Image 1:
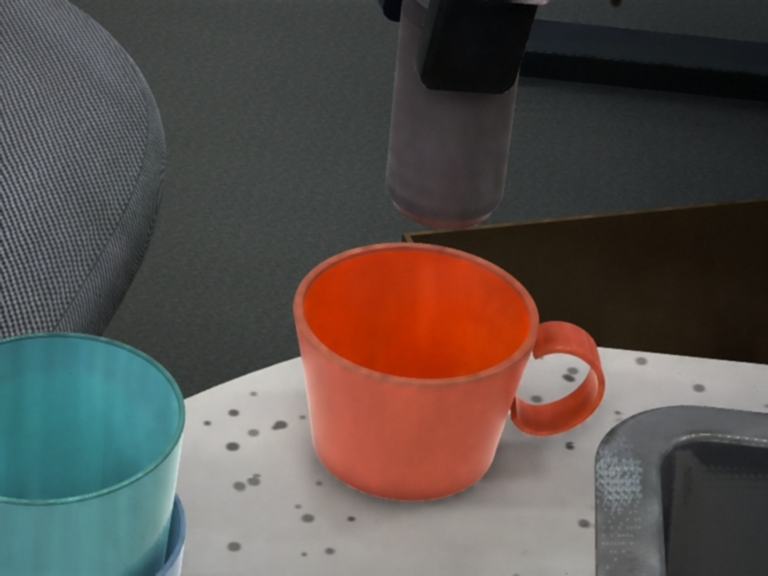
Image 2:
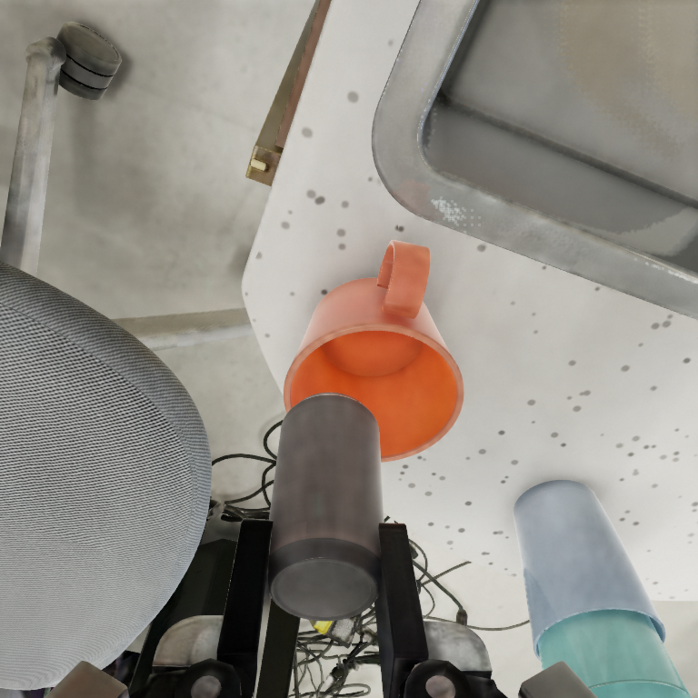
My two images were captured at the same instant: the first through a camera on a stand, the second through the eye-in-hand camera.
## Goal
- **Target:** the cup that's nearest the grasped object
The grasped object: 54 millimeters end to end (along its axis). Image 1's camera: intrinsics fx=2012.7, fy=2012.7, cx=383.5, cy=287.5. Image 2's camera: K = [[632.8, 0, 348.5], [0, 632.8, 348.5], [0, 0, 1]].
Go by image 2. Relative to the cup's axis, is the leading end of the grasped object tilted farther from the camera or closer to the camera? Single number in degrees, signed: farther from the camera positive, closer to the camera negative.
0
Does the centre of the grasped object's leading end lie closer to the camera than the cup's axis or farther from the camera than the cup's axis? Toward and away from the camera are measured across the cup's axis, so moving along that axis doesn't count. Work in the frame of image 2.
Closer
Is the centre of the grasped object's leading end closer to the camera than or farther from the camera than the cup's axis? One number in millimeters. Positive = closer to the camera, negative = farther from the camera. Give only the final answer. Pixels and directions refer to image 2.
9
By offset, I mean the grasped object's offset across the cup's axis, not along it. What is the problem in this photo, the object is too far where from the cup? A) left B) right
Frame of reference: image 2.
A
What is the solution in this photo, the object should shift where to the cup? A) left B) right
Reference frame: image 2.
B
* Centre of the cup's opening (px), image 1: [416, 309]
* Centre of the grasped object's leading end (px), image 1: [442, 201]
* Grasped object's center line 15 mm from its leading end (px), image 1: [448, 147]
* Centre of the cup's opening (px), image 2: [373, 400]
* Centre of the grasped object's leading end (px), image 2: [330, 423]
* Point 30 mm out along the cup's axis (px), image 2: [376, 469]
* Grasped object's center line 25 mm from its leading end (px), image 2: [327, 490]
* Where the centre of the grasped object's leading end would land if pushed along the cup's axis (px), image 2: [332, 378]
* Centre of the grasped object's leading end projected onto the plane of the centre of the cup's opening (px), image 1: [435, 274]
